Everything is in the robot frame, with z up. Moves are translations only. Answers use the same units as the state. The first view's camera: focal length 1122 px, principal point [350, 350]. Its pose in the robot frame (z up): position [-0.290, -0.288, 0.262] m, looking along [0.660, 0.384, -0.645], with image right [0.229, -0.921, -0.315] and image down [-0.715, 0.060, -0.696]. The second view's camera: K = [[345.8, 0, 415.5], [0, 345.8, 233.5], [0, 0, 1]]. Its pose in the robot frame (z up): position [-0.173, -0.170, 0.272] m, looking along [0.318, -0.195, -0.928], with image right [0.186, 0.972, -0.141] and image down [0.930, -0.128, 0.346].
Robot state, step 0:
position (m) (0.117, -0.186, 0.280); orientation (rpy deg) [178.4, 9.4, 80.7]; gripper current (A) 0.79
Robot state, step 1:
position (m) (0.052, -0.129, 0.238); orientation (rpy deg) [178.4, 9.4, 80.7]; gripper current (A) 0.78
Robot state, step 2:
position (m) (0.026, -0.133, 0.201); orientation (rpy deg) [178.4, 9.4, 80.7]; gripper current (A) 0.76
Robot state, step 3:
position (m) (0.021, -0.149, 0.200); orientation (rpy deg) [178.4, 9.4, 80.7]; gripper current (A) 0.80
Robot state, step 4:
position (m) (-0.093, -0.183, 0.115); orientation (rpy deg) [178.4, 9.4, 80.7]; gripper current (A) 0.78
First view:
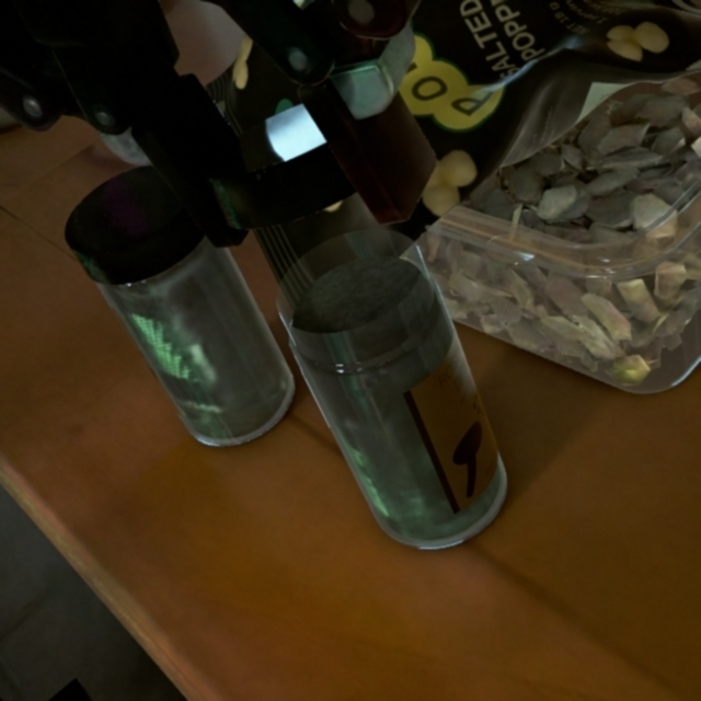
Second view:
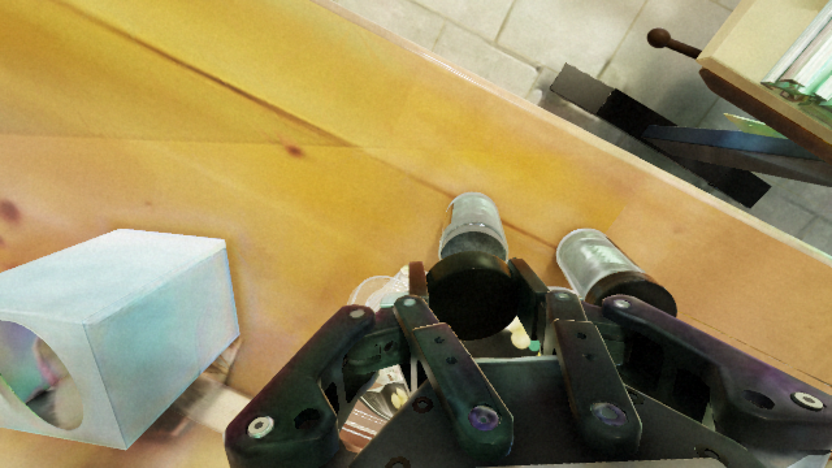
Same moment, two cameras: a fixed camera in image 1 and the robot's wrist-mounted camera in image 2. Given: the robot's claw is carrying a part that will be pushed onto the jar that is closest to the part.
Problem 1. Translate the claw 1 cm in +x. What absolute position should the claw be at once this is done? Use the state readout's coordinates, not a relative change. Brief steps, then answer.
Now at (-0.093, -0.183, 0.115)
Move by (0.010, 0.000, 0.000)
x: -0.093 + 0.010 = -0.083
y: -0.183 + 0.000 = -0.183
z: 0.115 + 0.000 = 0.115
Answer: (-0.083, -0.183, 0.115)
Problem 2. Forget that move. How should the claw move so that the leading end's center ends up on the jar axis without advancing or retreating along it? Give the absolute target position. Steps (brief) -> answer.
Now at (-0.093, -0.183, 0.115)
Move by (0.002, 0.003, 0.000)
x: -0.093 + 0.002 = -0.091
y: -0.183 + 0.003 = -0.180
z: 0.115 + 0.000 = 0.115
Answer: (-0.091, -0.180, 0.115)
